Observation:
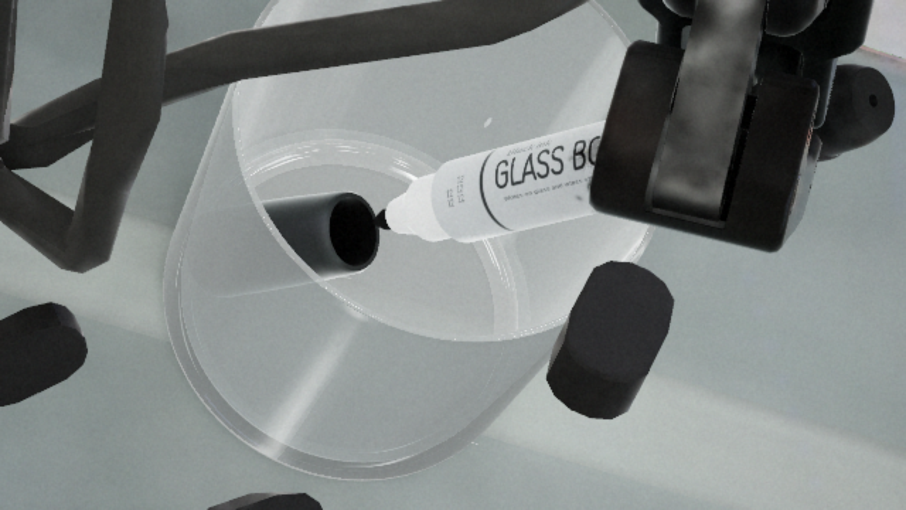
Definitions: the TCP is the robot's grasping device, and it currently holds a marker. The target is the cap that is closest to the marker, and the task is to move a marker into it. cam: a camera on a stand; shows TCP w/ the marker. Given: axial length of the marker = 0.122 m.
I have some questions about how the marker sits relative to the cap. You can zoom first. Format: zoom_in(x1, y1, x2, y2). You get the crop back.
zoom_in(270, 90, 500, 320)
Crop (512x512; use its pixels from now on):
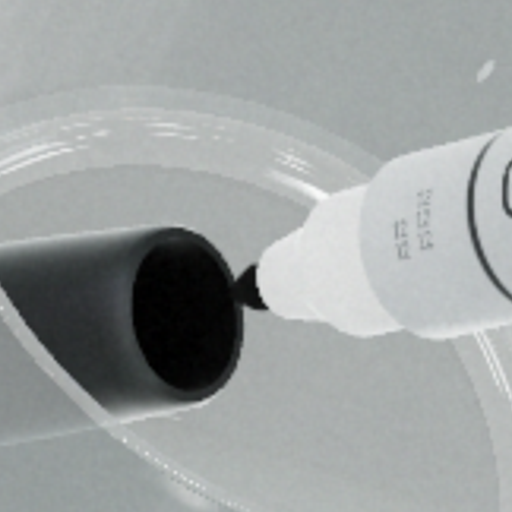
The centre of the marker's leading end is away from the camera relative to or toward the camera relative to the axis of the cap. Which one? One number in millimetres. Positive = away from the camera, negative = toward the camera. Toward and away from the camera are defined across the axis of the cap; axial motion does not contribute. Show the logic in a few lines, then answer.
Leading end at (234, 293), cap at (184, 314)
Gap along the axis ≈ 7.2 mm
Pushed straight in, it lands at (172, 303)
Its miss has a component of 9.4 px toward the camera
Scale that way ≈ 7.76 px/mm
Offset = 9.4 / 7.76 = 1.2 mm
=> -1.2
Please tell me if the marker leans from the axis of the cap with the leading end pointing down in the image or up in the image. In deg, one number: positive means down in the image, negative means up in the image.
3
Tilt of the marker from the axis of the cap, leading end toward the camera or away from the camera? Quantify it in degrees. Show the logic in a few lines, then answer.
If it were straight, the marker would be seen about 48° from end-on
It's seen about 43° from end-on
Its back end leans 48 - 43 = 5° toward the camera, so its leading end points away from the camera
=> away, 5 degrees
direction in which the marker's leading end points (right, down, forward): [-0.68, 0.15, 0.71]
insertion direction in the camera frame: [-0.75, 0.11, 0.65]
